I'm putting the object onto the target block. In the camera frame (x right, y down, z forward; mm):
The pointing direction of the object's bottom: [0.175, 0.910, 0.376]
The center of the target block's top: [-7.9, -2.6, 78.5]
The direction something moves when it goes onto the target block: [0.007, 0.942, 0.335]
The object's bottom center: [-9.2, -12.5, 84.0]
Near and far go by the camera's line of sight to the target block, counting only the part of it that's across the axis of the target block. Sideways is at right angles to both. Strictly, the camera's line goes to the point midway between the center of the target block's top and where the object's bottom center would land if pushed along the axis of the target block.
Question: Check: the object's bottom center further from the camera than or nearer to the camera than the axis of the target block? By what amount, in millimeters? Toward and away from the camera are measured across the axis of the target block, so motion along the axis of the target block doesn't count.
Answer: further, 8.6 mm
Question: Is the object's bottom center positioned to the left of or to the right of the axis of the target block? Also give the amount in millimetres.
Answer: left, 0.3 mm
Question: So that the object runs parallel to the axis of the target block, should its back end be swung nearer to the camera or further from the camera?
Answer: further
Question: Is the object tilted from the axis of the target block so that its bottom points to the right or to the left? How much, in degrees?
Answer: right, 10°
